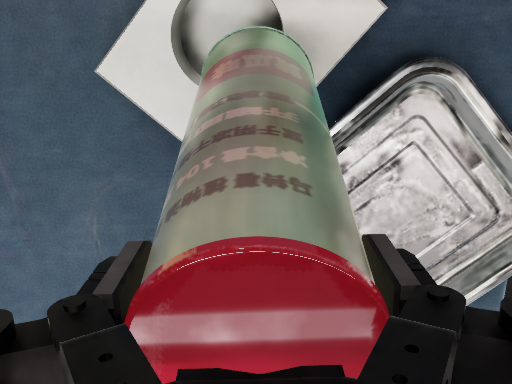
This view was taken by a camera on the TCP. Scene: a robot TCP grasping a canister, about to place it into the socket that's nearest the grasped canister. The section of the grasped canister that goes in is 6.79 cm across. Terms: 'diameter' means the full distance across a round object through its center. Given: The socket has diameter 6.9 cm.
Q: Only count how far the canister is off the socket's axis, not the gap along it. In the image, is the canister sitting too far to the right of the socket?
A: Yes

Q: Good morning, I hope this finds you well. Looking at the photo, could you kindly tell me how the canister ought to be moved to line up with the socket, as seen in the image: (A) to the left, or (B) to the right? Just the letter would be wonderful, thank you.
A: A

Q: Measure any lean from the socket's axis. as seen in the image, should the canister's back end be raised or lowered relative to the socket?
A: it should be raised.

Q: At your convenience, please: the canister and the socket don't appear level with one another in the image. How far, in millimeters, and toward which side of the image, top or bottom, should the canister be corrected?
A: Toward the top, 26 mm

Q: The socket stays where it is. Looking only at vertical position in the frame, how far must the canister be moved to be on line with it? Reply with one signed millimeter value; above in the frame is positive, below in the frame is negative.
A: +26 mm

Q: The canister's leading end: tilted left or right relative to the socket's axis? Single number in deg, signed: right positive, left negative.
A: -1

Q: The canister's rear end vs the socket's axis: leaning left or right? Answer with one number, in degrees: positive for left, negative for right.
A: -1
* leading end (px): (257, 83)
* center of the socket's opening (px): (227, 37)
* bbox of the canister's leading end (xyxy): [200, 25, 313, 134]
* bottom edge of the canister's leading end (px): (257, 135)
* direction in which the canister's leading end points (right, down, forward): [0.00, -0.53, 0.85]
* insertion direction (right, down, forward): [0.03, -0.35, 0.94]
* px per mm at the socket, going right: 1.6
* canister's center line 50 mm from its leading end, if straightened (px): (255, 97)
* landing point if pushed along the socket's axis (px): (257, 80)
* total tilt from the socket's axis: 12°
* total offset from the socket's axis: 32 mm
